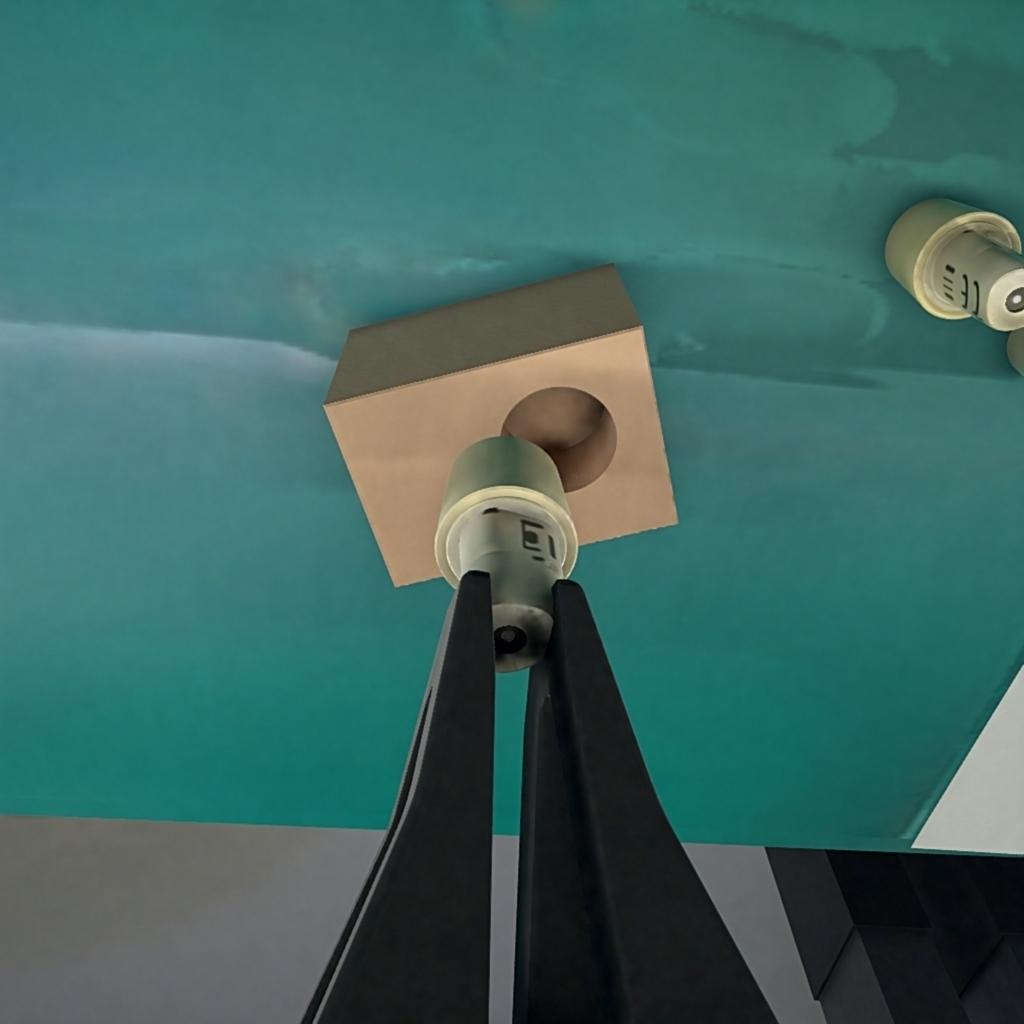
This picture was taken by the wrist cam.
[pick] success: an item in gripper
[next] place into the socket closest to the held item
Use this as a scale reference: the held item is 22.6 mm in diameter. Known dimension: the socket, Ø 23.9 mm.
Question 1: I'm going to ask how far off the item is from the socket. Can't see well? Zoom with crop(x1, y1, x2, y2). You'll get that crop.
crop(250, 300, 740, 790)
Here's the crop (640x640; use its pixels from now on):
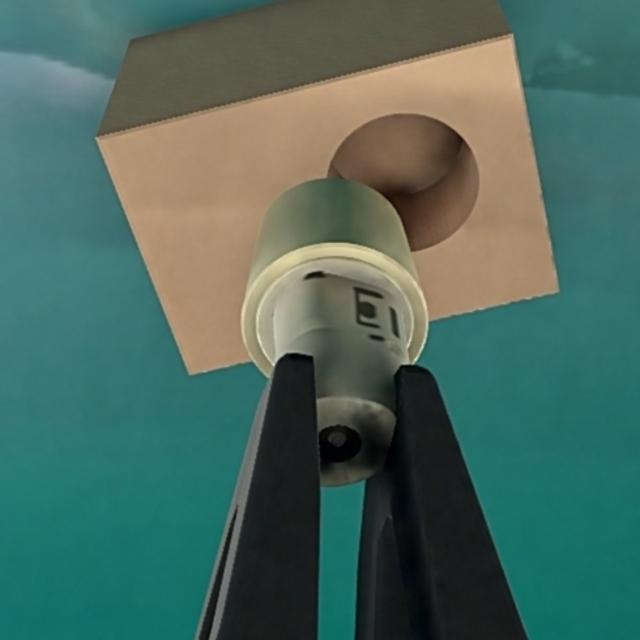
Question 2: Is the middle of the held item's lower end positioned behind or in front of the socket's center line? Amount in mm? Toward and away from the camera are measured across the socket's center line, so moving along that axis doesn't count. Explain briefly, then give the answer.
Leading end at (331, 243), socket at (402, 185)
Gap along the axis ≈ 25.5 mm
Pushed straight in, it lands at (327, 160)
Its miss has a component of 33.1 px toward the viewer
Scale that way ≈ 5.91 px/mm
Offset = 33.1 / 5.91 = 5.6 mm
Final answer: In front, 5.6 mm
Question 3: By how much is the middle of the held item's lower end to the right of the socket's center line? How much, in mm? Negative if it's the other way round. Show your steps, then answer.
Leading end at (331, 243), socket at (402, 185)
Gap along the axis ≈ 25.5 mm
Pushed straight in, it lands at (327, 160)
Its miss has a component of 72.6 px to the left
Scale that way ≈ 6.56 px/mm
Offset = 72.6 / 6.56 = 11.1 mm
Final answer: -11.1
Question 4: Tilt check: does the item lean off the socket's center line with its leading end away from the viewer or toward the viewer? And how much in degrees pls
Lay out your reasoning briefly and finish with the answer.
If it were straight, the item would be seen about 30° from end-on
It's seen about 30° from end-on
Its back end leans 30 - 30 = 0°
Final answer: 0 degrees
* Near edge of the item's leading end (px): (322, 176)
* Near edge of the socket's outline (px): (396, 113)
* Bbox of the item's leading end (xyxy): [256, 176, 405, 306]
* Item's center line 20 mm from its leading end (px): (335, 328)
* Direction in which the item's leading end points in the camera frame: [-0.03, -0.53, 0.85]
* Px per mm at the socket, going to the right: 6.5
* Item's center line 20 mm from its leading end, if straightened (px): (335, 327)
